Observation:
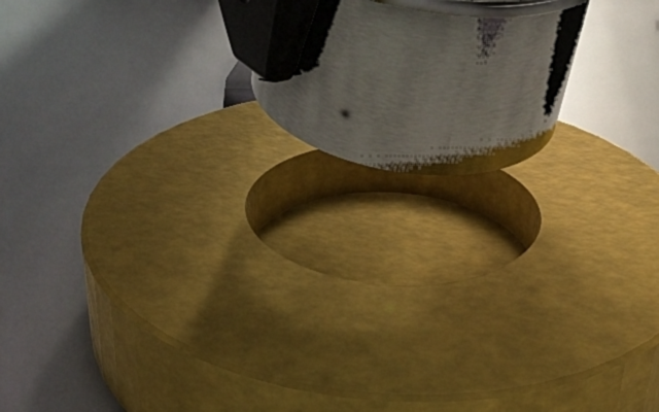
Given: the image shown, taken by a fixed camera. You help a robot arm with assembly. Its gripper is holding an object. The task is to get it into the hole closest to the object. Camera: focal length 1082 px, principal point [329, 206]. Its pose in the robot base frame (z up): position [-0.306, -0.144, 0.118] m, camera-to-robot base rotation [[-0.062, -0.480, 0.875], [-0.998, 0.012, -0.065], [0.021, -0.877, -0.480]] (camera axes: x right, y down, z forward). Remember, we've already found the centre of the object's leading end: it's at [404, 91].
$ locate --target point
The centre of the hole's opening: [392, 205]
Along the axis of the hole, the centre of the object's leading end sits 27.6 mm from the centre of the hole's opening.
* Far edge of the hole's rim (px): [396, 142]
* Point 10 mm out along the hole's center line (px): [394, 165]
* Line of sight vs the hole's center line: 61°
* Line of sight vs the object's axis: 63°
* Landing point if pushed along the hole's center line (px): [397, 205]

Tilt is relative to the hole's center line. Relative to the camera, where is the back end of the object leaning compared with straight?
Toward the camera

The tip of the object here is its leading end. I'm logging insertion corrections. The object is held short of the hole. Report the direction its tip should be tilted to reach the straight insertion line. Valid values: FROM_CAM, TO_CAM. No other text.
TO_CAM

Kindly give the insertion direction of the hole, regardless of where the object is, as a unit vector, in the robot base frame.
[0.00, 0.00, -1.00]

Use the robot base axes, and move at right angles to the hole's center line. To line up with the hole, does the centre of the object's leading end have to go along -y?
No

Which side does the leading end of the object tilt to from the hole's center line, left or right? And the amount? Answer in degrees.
6° left

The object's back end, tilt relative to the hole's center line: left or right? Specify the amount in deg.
6° right

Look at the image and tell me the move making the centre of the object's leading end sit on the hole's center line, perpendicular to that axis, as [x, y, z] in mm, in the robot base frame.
[-0.1, 1.2, 0.0]
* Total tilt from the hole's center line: 8°
